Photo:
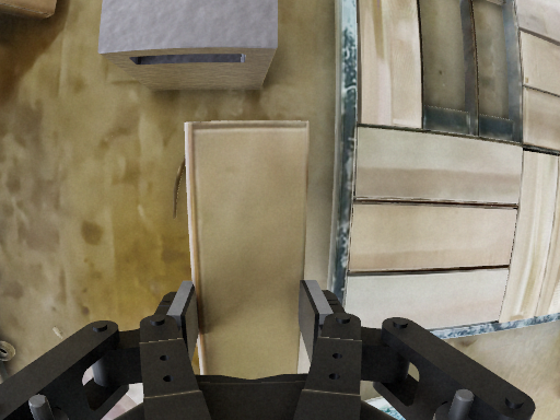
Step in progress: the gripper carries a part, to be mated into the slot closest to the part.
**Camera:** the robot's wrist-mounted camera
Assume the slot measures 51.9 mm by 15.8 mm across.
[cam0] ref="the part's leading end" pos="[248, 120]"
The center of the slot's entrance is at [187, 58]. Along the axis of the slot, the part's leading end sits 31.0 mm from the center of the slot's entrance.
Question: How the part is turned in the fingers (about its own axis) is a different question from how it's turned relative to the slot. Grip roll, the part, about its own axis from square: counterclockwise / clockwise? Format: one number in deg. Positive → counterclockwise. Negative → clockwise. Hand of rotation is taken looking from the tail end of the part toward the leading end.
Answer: -17
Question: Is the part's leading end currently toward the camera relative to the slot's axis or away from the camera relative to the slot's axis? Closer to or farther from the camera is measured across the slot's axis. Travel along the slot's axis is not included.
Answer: Toward
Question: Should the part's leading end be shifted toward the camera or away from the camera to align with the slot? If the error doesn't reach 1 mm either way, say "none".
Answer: Away
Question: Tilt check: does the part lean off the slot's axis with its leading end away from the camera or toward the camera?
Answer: Toward
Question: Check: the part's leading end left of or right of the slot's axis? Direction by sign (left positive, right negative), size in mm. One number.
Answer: -25.6
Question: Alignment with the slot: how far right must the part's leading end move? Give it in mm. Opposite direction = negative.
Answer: -25.6
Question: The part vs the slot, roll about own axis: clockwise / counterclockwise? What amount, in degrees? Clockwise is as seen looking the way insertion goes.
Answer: 16° clockwise
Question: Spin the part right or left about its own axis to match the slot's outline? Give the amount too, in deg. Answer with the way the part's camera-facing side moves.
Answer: 16° left
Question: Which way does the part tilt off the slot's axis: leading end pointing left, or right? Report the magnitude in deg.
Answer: 2° left
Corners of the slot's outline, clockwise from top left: [127, 57], [245, 54], [244, 62], [137, 65]
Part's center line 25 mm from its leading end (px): [248, 184]
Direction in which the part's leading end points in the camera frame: [0.00, -0.96, -0.30]
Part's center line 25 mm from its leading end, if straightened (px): [247, 185]
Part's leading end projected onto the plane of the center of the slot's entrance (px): [249, 44]
